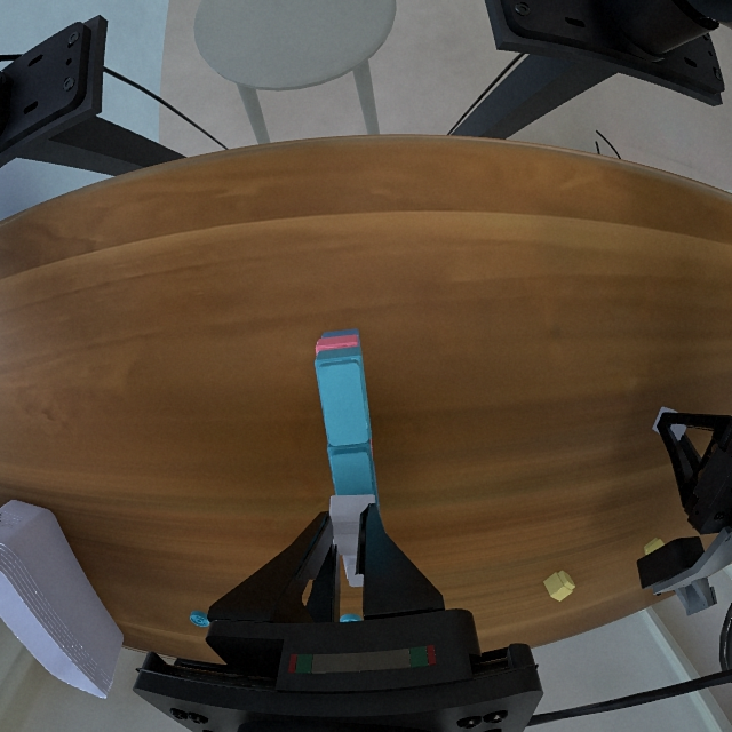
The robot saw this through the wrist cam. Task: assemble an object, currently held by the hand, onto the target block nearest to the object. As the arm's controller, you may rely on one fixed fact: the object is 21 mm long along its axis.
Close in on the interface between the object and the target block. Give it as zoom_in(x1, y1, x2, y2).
zoom_in(260, 370, 430, 540)
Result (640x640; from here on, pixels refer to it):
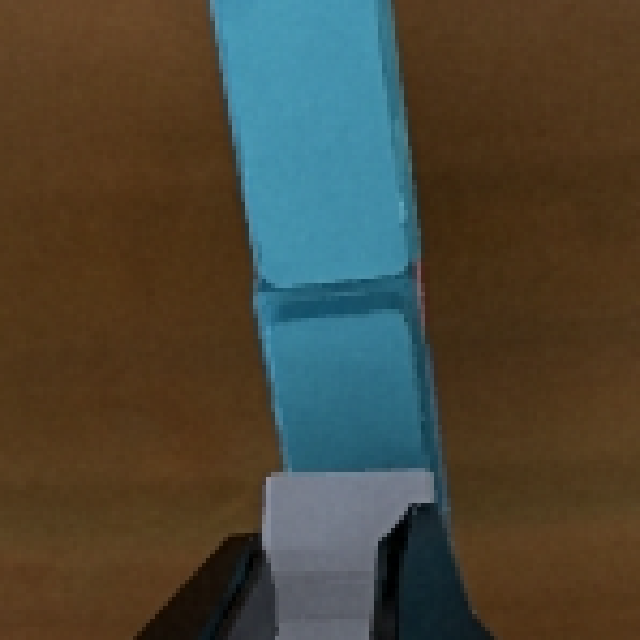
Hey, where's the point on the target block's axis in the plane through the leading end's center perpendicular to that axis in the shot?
x=354, y=472
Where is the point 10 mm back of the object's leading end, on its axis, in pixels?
x=353, y=585
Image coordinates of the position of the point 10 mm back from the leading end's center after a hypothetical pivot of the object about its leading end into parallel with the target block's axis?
x=354, y=573
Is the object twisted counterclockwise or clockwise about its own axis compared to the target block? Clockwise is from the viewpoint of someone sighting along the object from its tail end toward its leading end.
Clockwise
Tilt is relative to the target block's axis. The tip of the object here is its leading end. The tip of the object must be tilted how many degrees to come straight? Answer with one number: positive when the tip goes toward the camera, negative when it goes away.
-12°
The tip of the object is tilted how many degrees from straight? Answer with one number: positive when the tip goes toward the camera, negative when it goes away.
+12°
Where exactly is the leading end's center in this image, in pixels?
x=353, y=521
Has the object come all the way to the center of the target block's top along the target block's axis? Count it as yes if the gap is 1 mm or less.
No
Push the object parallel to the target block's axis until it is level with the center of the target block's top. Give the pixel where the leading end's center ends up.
x=353, y=491
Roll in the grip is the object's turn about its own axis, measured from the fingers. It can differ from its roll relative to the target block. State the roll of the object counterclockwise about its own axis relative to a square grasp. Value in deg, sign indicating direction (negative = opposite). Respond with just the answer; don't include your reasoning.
-9
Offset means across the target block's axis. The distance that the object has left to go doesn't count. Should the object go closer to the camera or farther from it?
Closer
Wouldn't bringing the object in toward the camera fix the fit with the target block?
Yes
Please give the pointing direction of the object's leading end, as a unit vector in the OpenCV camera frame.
[-0.02, -0.50, 0.86]
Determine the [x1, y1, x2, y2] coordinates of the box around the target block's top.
[261, 308, 438, 559]
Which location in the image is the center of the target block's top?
x=354, y=442
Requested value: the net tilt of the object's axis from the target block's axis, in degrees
12
